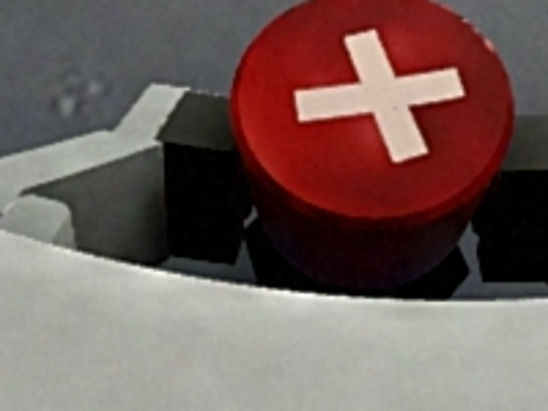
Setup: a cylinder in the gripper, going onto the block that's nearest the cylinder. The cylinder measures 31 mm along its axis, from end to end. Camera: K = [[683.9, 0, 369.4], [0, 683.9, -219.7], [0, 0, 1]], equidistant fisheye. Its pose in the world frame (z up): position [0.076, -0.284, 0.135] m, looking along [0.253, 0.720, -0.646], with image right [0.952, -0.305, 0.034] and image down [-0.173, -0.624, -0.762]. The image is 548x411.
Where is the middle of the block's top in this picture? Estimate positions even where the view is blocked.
(355, 254)

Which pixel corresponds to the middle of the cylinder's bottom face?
(363, 192)

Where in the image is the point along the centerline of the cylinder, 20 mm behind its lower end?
(369, 135)

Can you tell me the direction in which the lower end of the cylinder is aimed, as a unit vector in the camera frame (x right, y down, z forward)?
[-0.04, 0.82, 0.57]

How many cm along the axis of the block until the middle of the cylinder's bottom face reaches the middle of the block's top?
Unclear from nearly end-on: roughly 0.00 to 1.20 cm. A side view would help.

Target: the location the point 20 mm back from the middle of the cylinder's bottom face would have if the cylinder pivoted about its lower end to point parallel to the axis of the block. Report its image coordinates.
(368, 149)

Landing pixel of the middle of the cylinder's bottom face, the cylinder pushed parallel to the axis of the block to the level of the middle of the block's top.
(363, 196)

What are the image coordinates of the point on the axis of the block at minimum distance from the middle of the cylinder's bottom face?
(355, 251)

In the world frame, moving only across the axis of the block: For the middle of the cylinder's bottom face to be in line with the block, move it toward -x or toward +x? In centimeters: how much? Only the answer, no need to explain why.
0.38 cm -x

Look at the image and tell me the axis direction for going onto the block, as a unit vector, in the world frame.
[0.00, 0.00, -1.00]

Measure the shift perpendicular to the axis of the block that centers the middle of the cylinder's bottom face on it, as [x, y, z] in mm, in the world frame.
[-3.8, -8.3, 0.0]

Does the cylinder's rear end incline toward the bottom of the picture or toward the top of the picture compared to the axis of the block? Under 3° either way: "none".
up

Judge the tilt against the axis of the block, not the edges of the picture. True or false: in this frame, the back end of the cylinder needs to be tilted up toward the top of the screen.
False

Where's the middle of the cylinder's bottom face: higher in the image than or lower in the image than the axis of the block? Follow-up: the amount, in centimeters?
0.91 cm higher

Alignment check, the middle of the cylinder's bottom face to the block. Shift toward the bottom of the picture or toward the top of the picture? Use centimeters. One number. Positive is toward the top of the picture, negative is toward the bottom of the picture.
-0.91

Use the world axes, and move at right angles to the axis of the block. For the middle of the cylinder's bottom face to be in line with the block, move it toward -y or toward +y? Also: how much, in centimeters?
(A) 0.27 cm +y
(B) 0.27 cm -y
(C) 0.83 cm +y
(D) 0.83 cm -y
D

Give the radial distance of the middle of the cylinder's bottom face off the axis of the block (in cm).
0.92
